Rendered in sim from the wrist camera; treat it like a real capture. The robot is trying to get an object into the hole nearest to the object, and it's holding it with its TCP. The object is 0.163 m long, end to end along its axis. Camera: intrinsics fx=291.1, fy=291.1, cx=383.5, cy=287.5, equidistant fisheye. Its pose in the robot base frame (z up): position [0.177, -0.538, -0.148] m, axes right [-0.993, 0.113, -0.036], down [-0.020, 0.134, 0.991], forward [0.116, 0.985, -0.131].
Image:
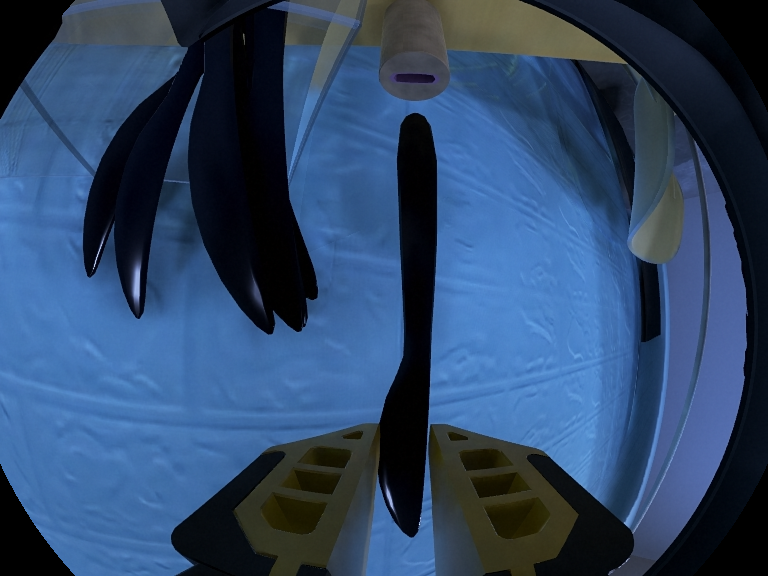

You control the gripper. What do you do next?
Tilt the object's rear end 4° towards the camera, pivoting on its leading end. Move the object 5.5 mm towards the camera. Then slide it straight in.

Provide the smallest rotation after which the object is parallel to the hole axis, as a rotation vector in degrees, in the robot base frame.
[4, -1, 0]

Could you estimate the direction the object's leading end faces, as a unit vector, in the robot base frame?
[-0.01, -0.07, -1.00]

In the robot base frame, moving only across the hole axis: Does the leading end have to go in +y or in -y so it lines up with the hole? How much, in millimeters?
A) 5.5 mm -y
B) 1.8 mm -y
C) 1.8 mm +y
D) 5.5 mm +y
A

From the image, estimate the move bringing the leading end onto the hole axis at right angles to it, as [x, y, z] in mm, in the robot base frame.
[0.0, -5.5, 0.0]
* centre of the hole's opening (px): (414, 78)
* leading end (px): (415, 114)
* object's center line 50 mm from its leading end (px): (414, 242)
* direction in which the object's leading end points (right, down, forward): [0.04, -1.00, 0.06]
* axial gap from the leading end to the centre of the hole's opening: 15.7 mm
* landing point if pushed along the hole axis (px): (414, 87)
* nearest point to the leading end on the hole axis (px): (415, 105)
